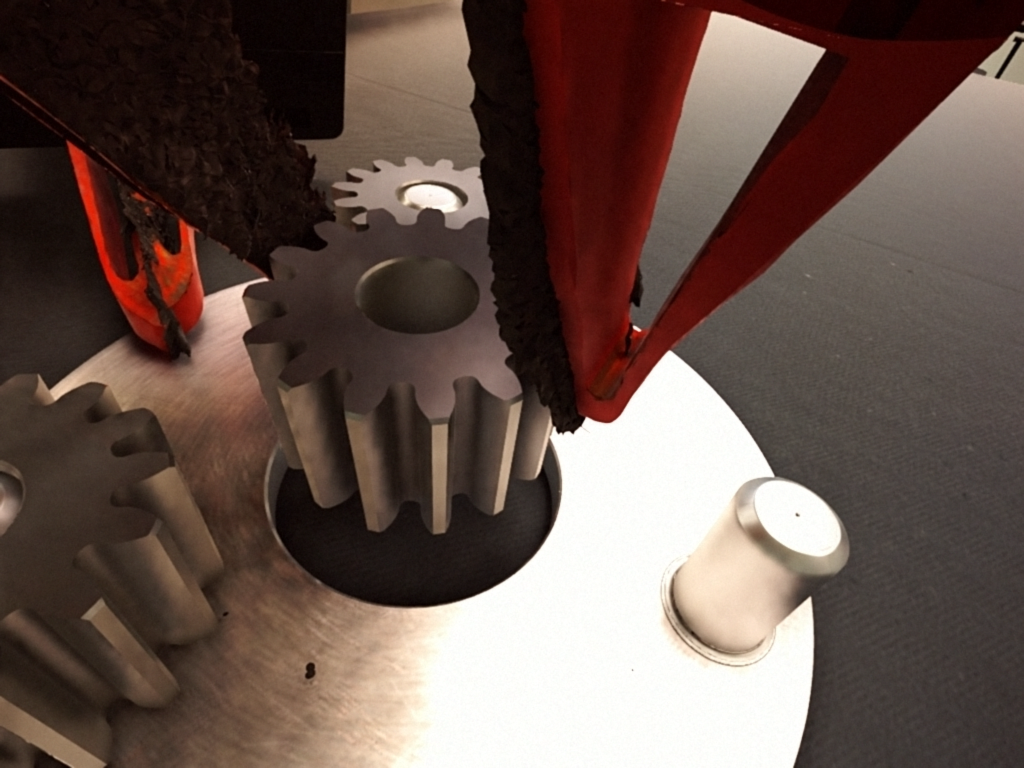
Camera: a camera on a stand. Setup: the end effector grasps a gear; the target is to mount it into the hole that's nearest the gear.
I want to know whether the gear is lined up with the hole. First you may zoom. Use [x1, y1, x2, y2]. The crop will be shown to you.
[40, 140, 650, 750]
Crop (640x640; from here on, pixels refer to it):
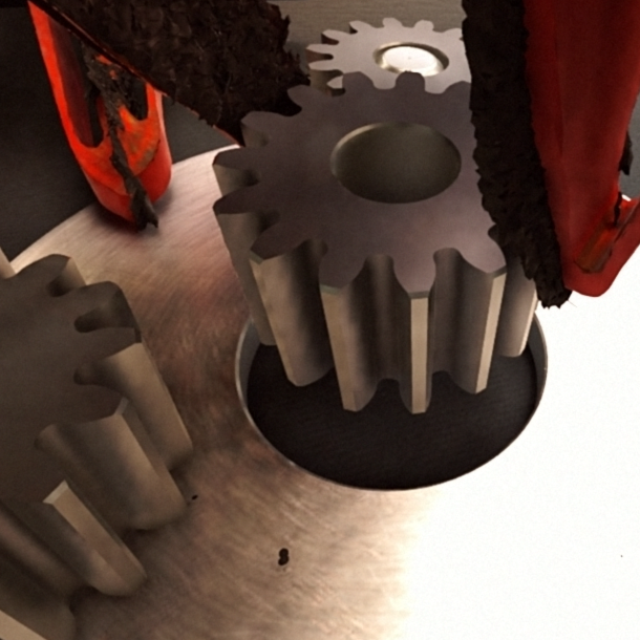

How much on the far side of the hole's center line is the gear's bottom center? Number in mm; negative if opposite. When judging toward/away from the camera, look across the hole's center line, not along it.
+0.3

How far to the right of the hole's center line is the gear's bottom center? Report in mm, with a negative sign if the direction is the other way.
0.0

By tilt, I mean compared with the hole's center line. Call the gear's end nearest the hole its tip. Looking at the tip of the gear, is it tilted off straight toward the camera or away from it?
Away

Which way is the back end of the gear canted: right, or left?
It's canted left.

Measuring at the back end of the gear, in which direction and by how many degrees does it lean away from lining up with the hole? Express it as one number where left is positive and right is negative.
+2°

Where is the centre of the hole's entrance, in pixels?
(399, 341)

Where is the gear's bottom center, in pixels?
(401, 288)

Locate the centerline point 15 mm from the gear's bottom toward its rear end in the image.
(398, 219)

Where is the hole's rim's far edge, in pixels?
(402, 240)

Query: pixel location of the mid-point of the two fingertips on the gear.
(403, 220)

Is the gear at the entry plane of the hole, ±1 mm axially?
no

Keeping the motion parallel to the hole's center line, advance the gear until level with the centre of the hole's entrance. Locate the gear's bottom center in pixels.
(399, 340)

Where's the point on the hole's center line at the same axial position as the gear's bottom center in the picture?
(400, 290)

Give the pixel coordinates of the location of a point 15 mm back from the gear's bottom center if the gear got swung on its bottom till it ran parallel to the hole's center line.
(403, 214)

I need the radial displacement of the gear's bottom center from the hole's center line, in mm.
0.3

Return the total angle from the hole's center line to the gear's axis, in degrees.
5
